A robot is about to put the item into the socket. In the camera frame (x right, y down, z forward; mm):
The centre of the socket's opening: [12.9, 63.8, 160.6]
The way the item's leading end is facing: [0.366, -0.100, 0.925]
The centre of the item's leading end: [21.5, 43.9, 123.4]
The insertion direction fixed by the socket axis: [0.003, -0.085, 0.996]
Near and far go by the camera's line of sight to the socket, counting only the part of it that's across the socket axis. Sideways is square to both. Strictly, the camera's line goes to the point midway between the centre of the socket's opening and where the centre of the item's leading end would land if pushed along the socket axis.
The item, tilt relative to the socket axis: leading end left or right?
right
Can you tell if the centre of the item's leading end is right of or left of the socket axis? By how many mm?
14.2 mm right
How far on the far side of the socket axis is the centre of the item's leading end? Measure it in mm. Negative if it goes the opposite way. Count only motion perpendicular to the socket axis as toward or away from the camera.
-20.1
